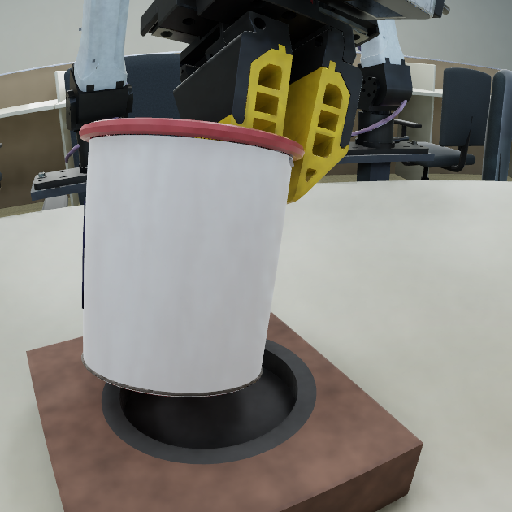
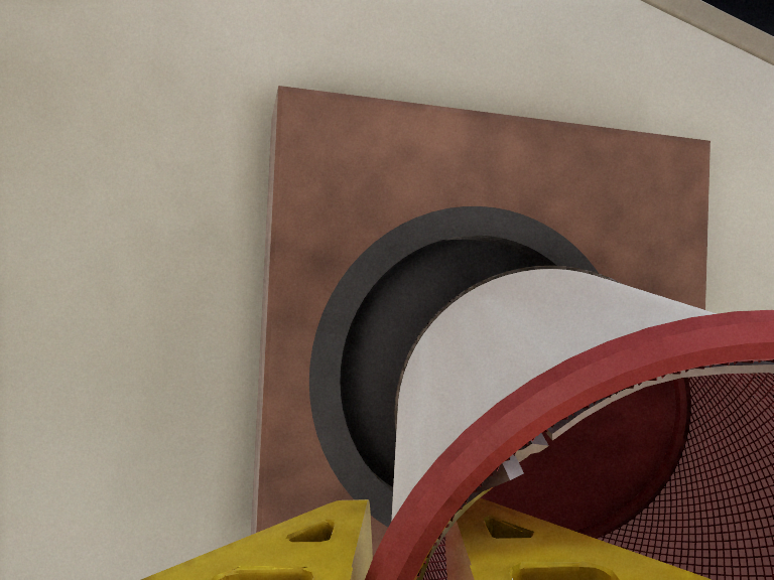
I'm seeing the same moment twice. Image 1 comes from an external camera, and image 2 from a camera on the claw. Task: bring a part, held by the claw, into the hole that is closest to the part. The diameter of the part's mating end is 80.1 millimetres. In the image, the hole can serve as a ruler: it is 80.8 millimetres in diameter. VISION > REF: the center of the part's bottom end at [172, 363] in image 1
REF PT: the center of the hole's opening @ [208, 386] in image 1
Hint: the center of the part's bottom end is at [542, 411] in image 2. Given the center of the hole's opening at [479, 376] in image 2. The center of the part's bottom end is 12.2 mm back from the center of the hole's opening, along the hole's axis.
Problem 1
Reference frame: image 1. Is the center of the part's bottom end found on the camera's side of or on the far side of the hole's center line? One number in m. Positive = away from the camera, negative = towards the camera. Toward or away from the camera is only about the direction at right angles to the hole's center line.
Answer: 0.003
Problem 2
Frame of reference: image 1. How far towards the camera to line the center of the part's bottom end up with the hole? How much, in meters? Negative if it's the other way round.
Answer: 0.003
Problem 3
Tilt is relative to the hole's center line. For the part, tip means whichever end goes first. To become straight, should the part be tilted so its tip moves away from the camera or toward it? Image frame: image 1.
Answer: It should be tilted so its tip moves away from the camera.
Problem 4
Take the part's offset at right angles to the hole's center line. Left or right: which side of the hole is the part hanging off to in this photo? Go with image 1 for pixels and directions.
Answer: left
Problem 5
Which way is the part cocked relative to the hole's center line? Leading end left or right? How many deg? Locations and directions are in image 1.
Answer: 9.5° left
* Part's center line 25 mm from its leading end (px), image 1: [176, 308]
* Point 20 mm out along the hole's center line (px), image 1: [205, 349]
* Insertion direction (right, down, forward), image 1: [0.04, 0.86, 0.52]
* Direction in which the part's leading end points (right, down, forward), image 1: [-0.10, 0.96, 0.27]
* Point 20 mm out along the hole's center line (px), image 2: [510, 385]
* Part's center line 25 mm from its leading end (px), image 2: [568, 449]
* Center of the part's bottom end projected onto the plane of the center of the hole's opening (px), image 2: [521, 403]
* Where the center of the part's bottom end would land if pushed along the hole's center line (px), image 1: [174, 385]
